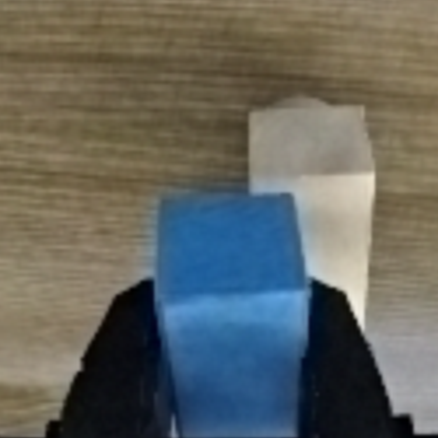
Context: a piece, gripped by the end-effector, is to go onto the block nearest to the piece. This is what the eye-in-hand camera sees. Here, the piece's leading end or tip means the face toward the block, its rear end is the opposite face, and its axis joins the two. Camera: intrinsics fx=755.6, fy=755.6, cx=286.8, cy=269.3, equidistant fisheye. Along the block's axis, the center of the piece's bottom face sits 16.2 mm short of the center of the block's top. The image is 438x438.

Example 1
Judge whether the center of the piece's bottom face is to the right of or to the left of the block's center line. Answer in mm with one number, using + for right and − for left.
-20.6
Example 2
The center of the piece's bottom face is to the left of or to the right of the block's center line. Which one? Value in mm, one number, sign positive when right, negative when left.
-20.6
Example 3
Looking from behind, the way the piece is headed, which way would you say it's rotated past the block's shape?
Clockwise.
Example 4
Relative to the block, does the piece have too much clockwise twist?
Yes.
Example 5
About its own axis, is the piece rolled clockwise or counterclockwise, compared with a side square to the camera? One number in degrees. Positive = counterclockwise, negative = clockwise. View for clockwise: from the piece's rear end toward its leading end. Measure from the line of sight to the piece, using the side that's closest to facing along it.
2
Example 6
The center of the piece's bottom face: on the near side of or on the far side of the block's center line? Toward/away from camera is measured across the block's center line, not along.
Near side
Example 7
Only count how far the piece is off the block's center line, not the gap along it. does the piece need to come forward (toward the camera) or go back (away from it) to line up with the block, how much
back, 10.0 mm
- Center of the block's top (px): (312, 268)
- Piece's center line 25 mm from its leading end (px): (230, 374)
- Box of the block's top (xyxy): [248, 173, 376, 346]
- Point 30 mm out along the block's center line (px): (319, 358)
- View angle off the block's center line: 45°
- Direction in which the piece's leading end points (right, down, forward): [-0.05, -0.71, 0.70]
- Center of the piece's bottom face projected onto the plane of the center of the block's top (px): (231, 243)
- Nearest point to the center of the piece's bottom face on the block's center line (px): (316, 315)
